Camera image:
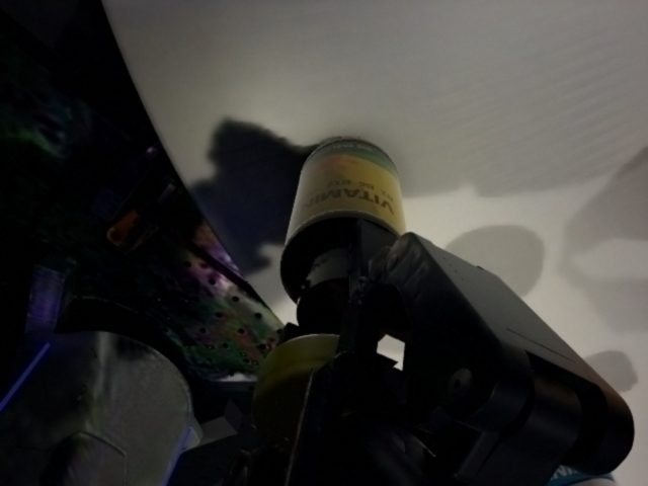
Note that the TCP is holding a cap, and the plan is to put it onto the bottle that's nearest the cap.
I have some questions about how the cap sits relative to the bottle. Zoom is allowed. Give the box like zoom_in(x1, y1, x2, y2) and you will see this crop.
zoom_in(220, 250, 450, 480)
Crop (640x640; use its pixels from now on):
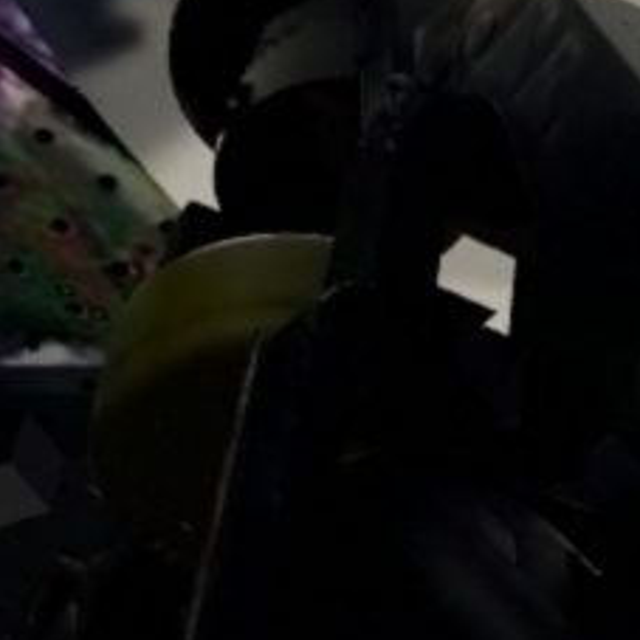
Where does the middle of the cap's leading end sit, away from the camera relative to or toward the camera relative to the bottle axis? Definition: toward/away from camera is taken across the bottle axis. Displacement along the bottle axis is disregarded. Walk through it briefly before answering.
Leading end at (292, 369), bottle at (346, 185)
Gap along the axis ≈ 24.8 mm
Pushed straight on, it lands at (304, 212)
Its miss has a component of 30.0 px away from the camera
Scale that way ≈ 6.26 px/mm
Offset = 30.0 / 6.26 = 4.8 mm
Answer: away
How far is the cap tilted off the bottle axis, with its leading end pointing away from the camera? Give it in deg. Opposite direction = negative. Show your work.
Leading end at (292, 369)
10 mm back along its center line: (289, 446)
If it were straight, that would be at (287, 446)
The difference has a component of 0.5 px away from the camera
At about 6.55 px/mm, that's 0.5 / 6.55 = 0.1 mm
Its rear end leans asin(0.1 / 10) = 1° that way, so its leading end points toward the camera
Answer: -1
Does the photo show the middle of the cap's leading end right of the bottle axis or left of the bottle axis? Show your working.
Leading end at (292, 369), bottle at (346, 185)
Gap along the axis ≈ 24.8 mm
Pushed straight on, it lands at (304, 212)
Its miss has a component of 40.3 px left
Scale that way ≈ 8.26 px/mm
Offset = 40.3 / 8.26 = 4.9 mm
Answer: left
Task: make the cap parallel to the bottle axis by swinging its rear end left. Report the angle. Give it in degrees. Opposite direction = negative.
1
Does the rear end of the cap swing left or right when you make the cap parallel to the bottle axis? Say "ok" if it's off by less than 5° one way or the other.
ok
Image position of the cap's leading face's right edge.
(477, 378)
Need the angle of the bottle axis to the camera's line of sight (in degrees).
41°
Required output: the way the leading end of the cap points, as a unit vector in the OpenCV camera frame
[0.04, -0.54, 0.84]
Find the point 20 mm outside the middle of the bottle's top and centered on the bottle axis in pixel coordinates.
(341, 307)
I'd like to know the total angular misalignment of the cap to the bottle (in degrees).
1°
